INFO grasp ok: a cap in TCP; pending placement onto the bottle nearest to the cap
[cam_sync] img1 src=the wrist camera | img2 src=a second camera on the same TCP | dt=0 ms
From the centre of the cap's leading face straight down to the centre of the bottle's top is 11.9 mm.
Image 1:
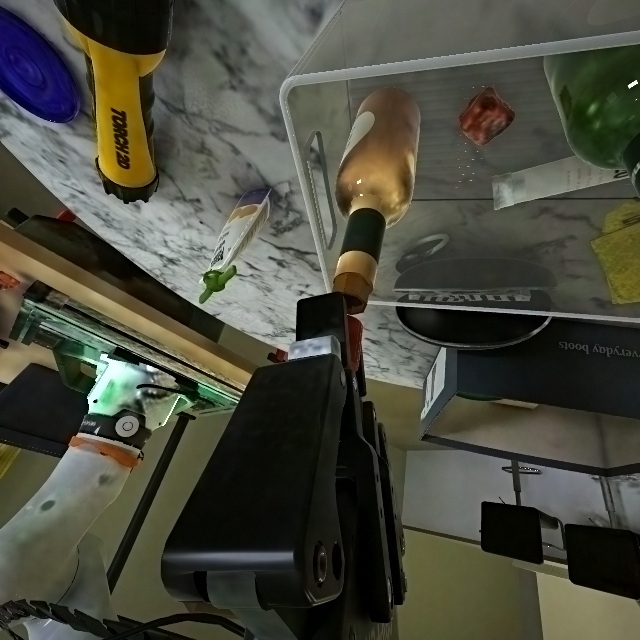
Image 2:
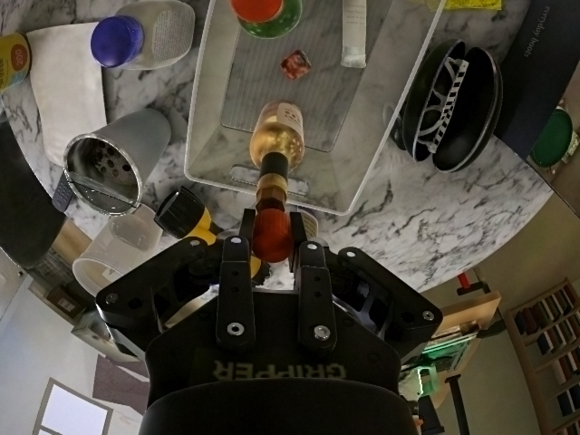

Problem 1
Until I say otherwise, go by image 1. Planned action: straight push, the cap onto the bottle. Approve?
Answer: No. Tilt the cap's tail end 8.1° to the left and 2.0° away from the viewer, pivoting on its leading end. Move the cap 1.8 mm to the right and 3.3 mm toward the viewer. Then slide it straight on.
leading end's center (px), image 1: [338, 327]
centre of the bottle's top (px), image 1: [347, 304]
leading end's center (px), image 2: [272, 224]
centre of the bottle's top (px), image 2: [270, 208]
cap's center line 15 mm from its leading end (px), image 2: [271, 239]
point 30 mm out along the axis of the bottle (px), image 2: [266, 242]
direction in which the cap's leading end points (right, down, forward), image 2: [-0.03, -0.52, 0.85]
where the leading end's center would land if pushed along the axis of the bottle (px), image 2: [273, 212]
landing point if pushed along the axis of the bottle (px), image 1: [343, 307]
